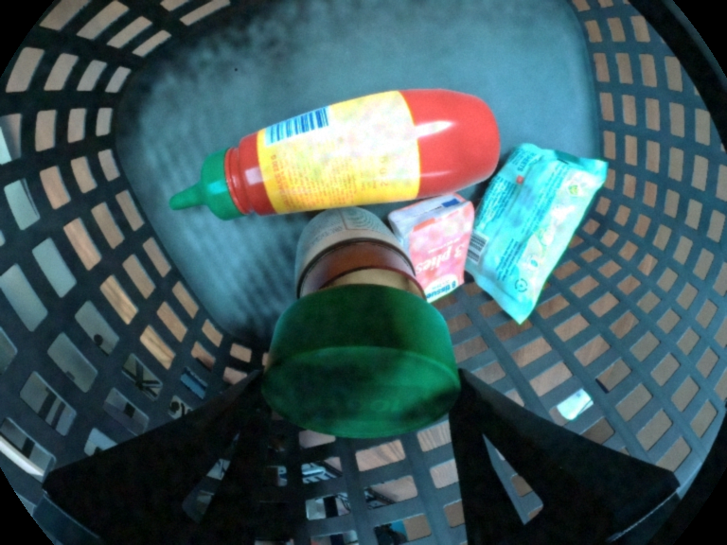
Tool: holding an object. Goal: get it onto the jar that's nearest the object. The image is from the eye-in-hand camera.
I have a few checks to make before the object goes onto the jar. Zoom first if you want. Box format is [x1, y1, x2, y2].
[240, 130, 550, 440]
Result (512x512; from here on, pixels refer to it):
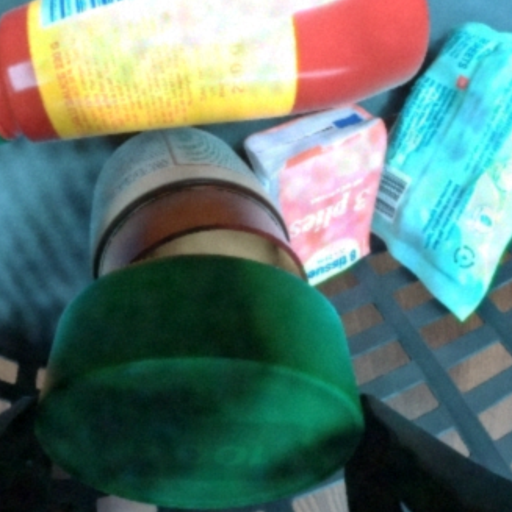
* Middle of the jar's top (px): (210, 317)
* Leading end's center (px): (200, 364)
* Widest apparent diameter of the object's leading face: 289 px
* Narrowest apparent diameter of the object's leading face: 180 px
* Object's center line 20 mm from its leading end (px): (199, 439)
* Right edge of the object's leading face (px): (345, 344)
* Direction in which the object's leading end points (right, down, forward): [0.01, -0.60, 0.80]
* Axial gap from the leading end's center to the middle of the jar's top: 22.8 mm
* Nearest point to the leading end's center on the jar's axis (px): (229, 375)
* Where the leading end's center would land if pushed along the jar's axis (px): (184, 305)

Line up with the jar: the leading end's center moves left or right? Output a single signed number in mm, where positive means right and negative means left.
5.9

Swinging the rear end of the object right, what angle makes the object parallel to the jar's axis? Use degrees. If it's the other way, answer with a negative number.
13

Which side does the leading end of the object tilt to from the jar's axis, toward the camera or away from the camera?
Toward

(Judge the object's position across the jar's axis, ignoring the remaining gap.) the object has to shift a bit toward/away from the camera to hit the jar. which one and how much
away, 6.8 mm
